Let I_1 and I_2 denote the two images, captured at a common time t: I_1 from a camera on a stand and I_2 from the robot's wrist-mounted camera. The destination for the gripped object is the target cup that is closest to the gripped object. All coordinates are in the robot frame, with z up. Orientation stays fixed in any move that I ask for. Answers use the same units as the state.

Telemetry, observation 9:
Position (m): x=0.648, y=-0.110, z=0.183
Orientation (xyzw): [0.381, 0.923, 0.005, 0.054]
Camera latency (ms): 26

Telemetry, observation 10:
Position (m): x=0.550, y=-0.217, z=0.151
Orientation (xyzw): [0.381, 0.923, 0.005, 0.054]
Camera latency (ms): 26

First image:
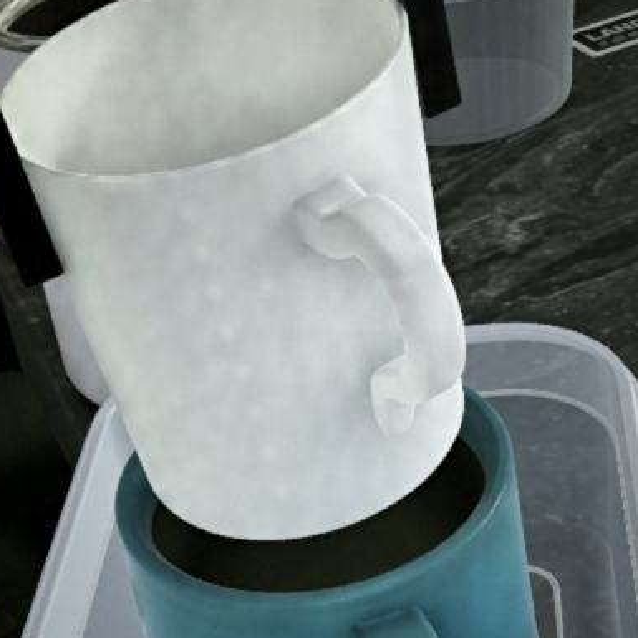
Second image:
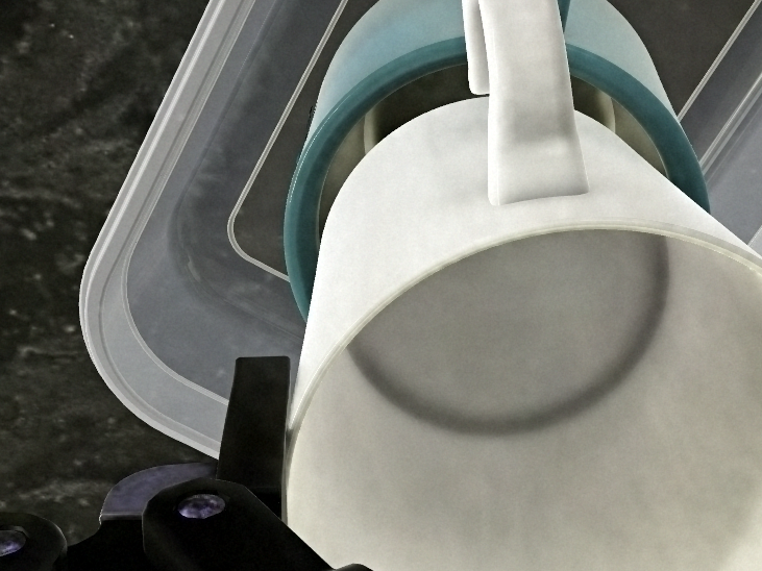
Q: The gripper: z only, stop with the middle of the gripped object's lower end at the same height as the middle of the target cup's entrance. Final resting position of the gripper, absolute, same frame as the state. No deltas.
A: x=0.550, y=-0.217, z=0.141
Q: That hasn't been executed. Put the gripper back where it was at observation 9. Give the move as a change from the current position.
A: x=0.098, y=0.107, z=0.032
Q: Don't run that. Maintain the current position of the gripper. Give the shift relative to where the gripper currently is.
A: x=0.000, y=0.000, z=0.000
